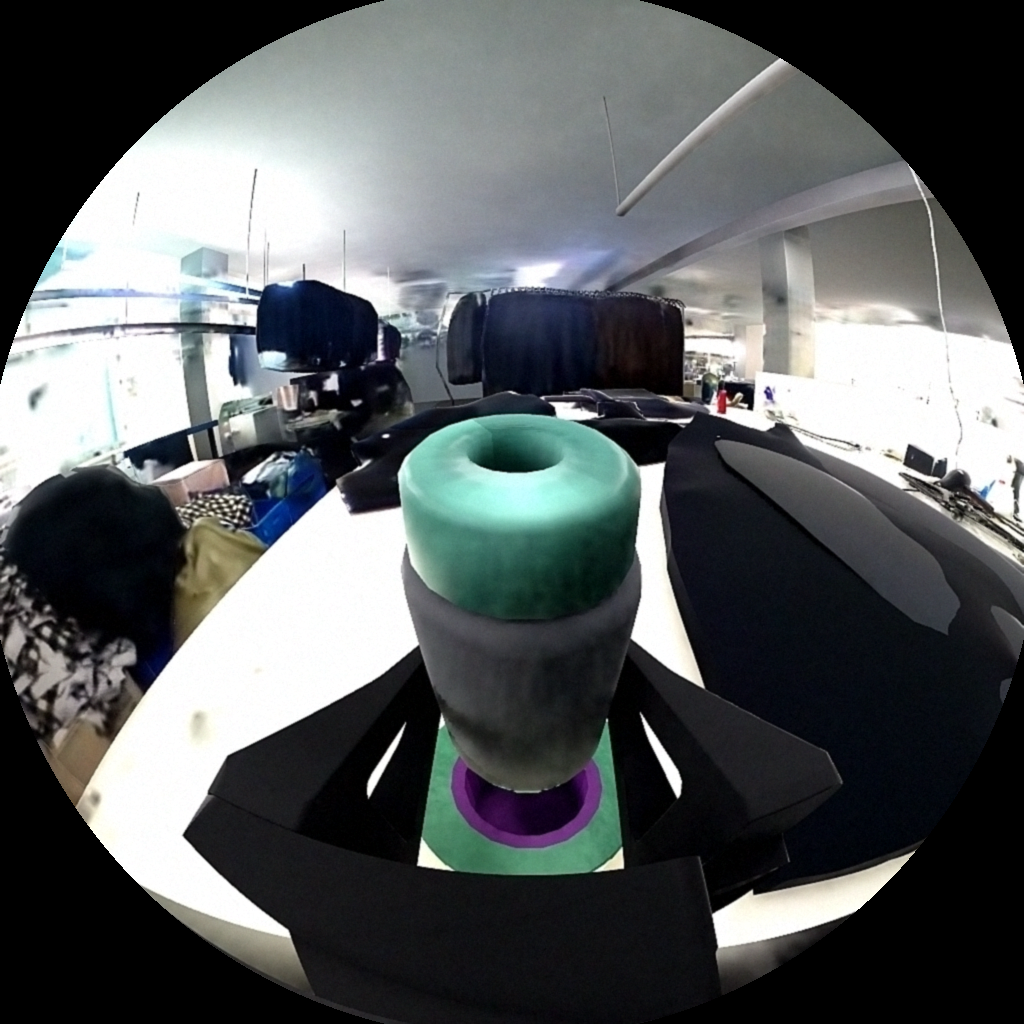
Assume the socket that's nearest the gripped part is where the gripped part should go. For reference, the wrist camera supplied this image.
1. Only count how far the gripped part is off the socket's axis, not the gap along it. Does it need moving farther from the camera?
No.
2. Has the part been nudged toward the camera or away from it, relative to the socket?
Away from it
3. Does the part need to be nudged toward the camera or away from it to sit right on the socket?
Toward it
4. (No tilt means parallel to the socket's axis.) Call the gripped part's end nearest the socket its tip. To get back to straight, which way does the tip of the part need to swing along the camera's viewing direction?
Toward the camera
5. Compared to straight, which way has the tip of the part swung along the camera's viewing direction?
Away from the camera
